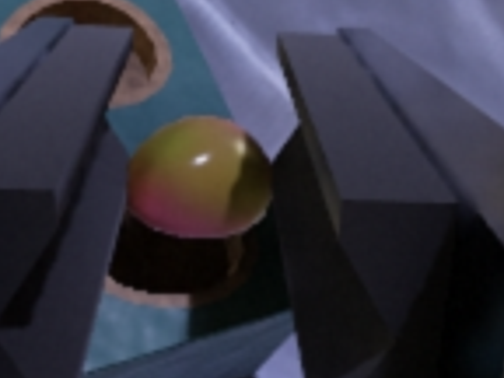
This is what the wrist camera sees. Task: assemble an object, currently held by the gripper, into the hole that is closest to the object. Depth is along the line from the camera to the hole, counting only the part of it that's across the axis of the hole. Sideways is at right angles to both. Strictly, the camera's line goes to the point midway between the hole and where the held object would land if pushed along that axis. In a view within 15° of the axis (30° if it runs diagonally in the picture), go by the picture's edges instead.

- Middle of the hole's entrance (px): (168, 238)
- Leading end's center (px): (193, 191)
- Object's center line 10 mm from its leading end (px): (215, 150)
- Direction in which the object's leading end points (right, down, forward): [-0.28, 0.46, 0.84]
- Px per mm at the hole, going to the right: 7.2
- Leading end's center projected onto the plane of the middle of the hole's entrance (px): (175, 223)
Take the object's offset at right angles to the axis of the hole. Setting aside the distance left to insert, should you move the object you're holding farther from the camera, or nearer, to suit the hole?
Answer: Nearer
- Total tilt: 1 deg
